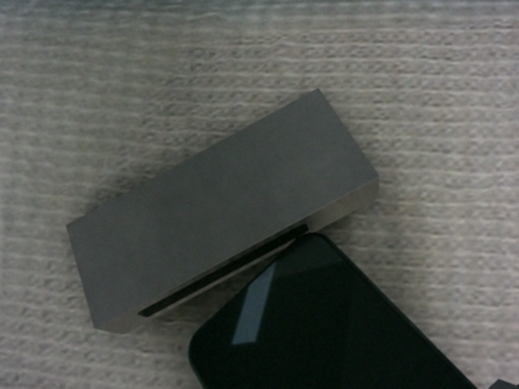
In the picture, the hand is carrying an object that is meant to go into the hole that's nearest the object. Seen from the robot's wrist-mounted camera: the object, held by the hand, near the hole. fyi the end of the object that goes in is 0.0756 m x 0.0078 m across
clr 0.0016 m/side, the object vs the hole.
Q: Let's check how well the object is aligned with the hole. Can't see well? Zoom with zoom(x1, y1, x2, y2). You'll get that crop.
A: zoom(80, 69, 400, 389)
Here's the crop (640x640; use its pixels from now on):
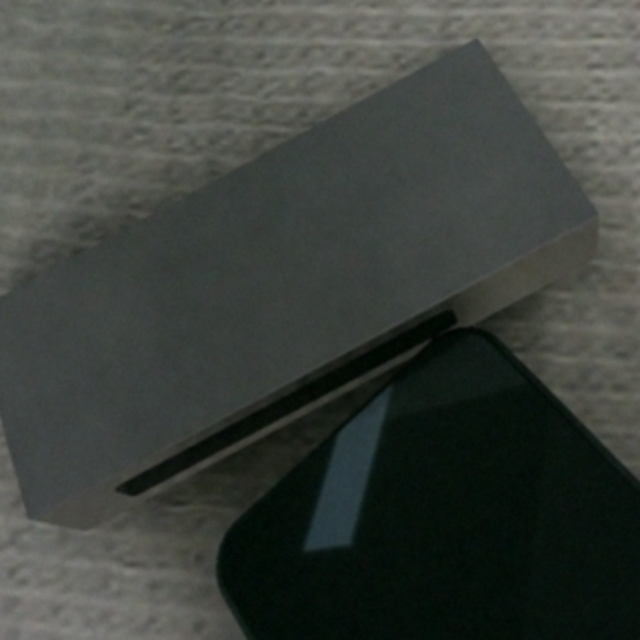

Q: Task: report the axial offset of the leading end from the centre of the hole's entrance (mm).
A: 9 mm

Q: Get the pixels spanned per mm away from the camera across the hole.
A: 1.6

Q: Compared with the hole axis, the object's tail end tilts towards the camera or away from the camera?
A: Towards

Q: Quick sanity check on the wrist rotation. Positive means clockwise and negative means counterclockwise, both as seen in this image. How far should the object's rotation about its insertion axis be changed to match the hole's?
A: 6°

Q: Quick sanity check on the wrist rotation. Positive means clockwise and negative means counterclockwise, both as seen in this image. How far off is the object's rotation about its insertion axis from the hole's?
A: -6°

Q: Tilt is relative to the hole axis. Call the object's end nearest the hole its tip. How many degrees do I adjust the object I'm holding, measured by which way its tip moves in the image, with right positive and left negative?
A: 11°

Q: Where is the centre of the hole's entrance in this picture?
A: [288, 405]

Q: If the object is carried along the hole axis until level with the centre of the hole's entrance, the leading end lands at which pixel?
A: [320, 397]

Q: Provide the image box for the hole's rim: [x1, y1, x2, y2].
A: [110, 306, 458, 497]

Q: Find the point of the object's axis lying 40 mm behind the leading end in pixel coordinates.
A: [456, 589]

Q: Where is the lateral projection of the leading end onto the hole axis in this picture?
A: [304, 442]

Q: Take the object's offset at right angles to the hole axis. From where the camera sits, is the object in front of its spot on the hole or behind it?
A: behind

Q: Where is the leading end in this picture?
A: [337, 433]
